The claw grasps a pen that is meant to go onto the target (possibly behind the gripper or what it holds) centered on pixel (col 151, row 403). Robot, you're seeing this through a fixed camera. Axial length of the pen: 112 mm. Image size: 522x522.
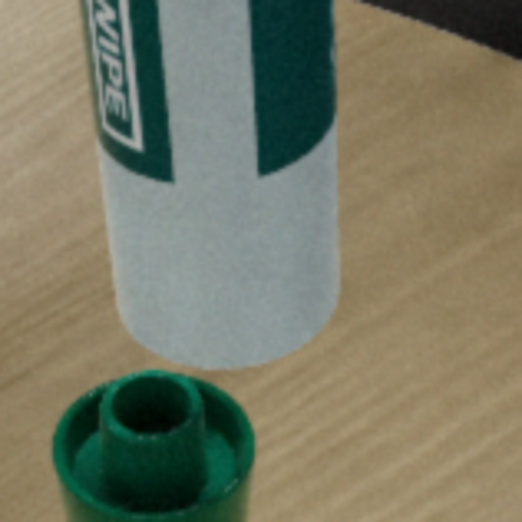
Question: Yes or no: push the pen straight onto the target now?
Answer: No. Tilt the pen's back end 3 deg right, pivoting on its lower end. Shift the pen 7 mm left and 2 mm away from the camera. Then slide it straight on.
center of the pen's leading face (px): (227, 296)
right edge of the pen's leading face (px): (339, 287)
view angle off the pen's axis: 49 deg
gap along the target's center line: 14 mm
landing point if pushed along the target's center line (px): (228, 418)
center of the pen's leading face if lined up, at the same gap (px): (144, 281)
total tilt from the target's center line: 3 deg
